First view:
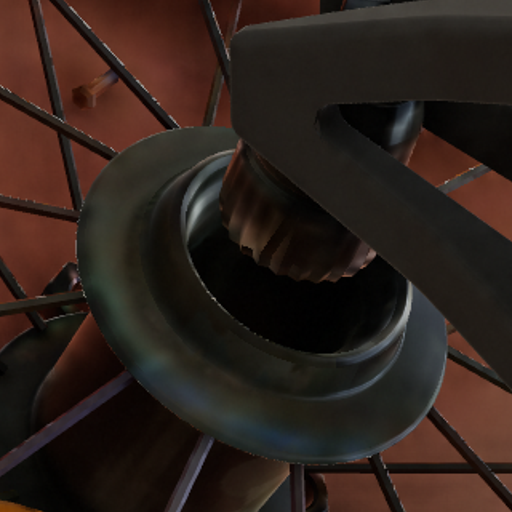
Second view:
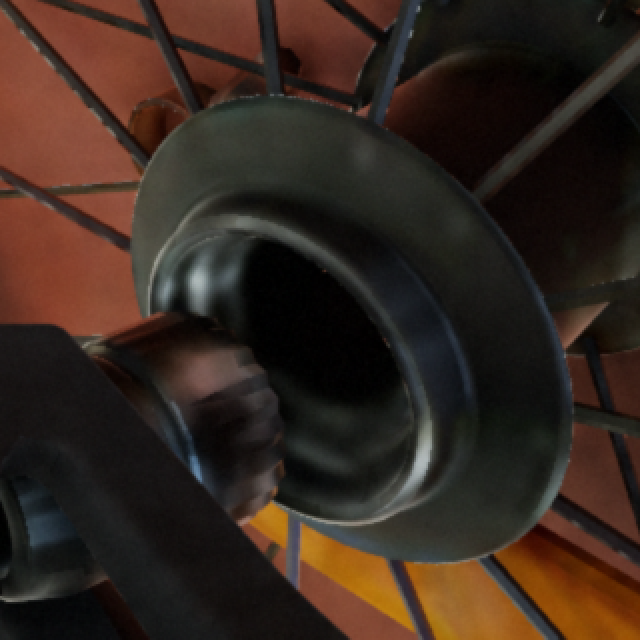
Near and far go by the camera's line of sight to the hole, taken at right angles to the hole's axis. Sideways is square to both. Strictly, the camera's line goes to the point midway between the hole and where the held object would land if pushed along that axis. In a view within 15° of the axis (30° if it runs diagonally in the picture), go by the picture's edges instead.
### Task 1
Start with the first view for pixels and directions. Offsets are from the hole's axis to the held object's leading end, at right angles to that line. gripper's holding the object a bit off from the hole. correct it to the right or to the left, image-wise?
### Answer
to the right

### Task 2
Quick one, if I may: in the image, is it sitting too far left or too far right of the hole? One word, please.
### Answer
left

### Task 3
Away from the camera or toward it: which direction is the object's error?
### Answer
Toward the camera.

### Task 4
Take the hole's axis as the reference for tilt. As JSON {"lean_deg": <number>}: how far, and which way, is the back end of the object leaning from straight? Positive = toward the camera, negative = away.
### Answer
{"lean_deg": -4}

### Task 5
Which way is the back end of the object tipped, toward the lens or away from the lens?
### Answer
Away from the lens

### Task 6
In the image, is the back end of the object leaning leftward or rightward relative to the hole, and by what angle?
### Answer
Leftward, 11°

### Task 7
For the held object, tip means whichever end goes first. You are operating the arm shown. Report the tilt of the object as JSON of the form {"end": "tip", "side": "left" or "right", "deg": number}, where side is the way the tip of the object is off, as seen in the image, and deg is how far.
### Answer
{"end": "tip", "side": "right", "deg": 11}
